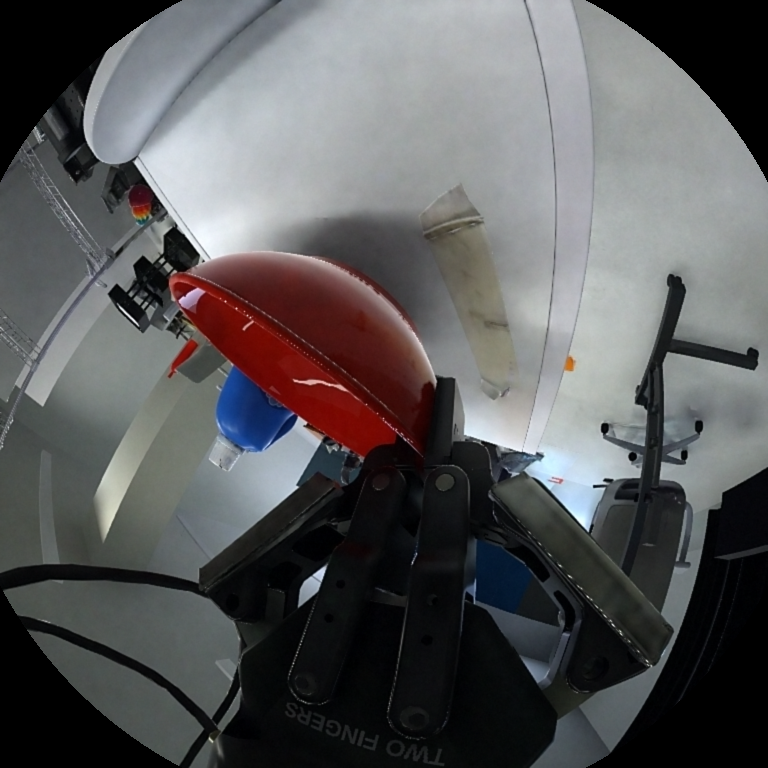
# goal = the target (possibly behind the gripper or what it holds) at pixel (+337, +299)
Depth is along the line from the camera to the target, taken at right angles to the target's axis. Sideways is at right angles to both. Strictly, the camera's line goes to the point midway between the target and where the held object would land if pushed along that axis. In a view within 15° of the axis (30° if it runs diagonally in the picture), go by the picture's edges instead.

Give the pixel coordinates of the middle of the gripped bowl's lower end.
[351, 320]

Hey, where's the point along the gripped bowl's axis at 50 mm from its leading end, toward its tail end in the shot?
[295, 394]

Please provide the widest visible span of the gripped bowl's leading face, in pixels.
162 px

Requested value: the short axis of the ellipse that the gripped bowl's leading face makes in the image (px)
73 px

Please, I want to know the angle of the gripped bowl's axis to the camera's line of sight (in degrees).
65°

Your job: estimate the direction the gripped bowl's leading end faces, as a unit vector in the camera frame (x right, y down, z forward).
[0.52, -0.79, 0.32]

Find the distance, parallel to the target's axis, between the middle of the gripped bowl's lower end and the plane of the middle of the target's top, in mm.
14 mm

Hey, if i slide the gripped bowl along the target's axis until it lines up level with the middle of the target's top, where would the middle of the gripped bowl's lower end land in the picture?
[363, 303]

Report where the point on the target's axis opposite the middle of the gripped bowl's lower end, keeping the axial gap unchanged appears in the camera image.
[325, 315]

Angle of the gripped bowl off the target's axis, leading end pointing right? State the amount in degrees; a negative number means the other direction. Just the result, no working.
+3

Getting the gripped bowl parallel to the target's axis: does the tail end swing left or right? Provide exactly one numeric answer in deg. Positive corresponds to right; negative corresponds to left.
+3

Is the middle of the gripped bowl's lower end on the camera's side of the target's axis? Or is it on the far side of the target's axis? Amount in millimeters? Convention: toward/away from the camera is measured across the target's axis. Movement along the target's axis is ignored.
camera's side, 13 mm

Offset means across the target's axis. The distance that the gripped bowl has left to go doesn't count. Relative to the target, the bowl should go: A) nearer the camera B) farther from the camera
B

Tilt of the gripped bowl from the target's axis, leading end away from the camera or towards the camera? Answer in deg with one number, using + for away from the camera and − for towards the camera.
-5

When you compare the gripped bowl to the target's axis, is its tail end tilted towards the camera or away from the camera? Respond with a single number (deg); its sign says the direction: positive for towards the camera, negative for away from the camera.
-5
